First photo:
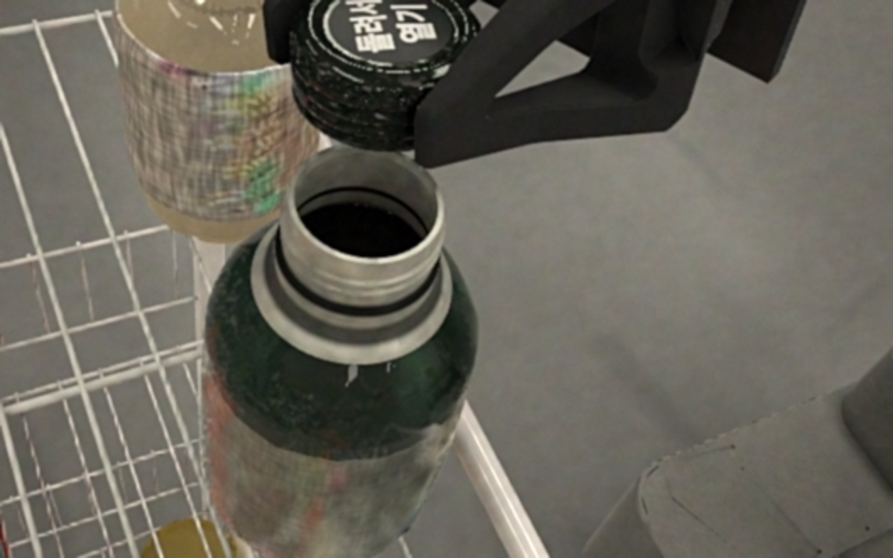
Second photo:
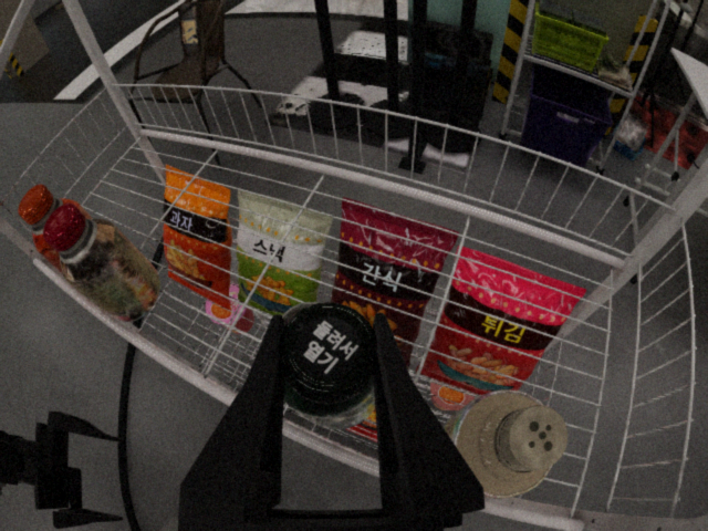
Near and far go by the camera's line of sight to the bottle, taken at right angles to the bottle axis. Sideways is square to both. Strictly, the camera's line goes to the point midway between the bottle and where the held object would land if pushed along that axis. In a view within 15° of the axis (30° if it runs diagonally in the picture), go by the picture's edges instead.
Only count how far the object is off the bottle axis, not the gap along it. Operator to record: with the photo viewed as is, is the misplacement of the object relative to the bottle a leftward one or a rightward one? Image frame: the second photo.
Rightward
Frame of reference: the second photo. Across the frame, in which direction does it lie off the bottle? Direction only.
right
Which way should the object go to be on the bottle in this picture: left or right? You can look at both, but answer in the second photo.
left
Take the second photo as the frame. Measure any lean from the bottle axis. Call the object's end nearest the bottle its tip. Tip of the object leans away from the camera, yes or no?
Yes
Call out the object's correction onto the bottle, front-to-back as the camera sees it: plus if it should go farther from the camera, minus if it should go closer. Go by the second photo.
+18.7 mm
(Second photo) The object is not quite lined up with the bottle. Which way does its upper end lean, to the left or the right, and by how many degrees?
To the right, 6°
